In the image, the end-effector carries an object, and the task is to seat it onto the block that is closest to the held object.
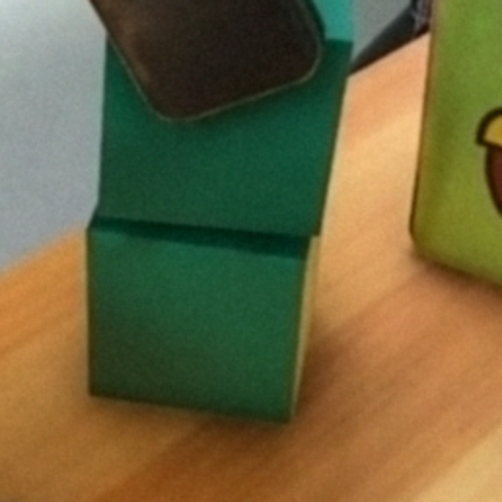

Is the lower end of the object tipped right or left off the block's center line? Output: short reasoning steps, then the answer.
Lower end at (213, 162)
10 mm back along its center line: (220, 99)
If it were straight, that would be at (216, 97)
The difference has a component of 4.3 px right
At about 7.64 px/mm, that's 4.3 / 7.64 = 0.6 mm
Its rear end leans asin(0.6 / 10) = 3° that way, so its lower end points left
Answer: left

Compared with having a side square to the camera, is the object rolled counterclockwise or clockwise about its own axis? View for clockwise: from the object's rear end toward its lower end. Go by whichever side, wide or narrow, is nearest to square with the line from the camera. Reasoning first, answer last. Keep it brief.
Across its lower end, its midline runs from (106, 150) to (319, 173)
Square to the camera, that would run from (106, 148) to (319, 175)
So it's rolled about 2° counterclockwise
Answer: counterclockwise

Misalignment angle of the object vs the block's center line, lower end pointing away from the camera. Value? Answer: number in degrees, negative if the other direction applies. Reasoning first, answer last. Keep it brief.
Lower end at (213, 162)
10 mm back along its center line: (220, 99)
If it were straight, that would be at (216, 97)
The difference has a component of 1.2 px closer to the camera
At about 3.97 px/mm, that's 1.2 / 3.97 = 0.3 mm
Its rear end leans asin(0.3 / 10) = 2° that way, so its lower end points farther from the camera
Answer: 2

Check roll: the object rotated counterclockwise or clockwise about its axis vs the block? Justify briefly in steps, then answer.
Across its lower end, its midline runs from (106, 150) to (319, 173)
Matched to the block, that would run from (108, 142) to (318, 181)
So it's rolled about 8° counterclockwise
Answer: counterclockwise

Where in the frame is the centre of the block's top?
(214, 183)

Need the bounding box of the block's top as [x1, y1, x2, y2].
[83, 114, 332, 261]

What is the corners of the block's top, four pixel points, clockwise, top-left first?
(130, 114), (332, 141), (307, 261), (83, 230)

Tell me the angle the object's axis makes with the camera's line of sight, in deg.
55 degrees

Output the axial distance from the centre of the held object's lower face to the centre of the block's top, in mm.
3.2 mm

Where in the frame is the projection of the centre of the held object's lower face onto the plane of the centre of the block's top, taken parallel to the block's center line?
(212, 181)

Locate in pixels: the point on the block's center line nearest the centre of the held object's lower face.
(215, 164)
